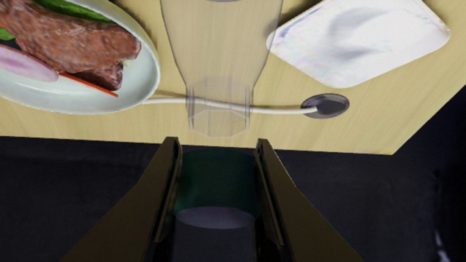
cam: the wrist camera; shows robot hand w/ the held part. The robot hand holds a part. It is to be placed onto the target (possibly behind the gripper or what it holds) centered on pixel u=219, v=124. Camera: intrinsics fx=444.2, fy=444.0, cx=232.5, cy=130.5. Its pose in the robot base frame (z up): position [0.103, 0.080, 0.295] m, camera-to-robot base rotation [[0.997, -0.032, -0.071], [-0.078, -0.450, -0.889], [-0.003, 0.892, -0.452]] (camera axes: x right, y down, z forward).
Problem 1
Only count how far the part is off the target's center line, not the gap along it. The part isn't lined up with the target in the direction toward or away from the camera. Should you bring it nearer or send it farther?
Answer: Farther
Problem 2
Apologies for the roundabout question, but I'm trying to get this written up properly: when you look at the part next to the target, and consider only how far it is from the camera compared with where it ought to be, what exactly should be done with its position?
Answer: Move it farther from the camera
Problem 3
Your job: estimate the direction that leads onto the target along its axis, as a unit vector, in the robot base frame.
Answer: [0.00, 0.00, -1.00]
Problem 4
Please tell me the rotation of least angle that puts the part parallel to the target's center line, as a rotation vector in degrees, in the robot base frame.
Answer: [0, 2, 0]
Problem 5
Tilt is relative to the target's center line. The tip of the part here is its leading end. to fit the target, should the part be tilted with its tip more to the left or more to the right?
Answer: left
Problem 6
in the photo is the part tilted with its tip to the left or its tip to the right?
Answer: right
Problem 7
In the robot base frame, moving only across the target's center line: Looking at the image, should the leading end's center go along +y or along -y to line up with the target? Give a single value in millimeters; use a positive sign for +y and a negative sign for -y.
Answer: -3
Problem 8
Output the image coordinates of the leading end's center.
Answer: (218, 167)
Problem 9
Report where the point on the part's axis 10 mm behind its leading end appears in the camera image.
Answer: (216, 194)
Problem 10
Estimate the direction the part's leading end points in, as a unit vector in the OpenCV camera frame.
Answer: [0.04, -0.89, 0.45]
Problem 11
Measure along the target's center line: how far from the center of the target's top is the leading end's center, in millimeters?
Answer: 19 mm
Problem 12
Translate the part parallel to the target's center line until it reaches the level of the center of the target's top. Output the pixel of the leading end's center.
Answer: (219, 121)
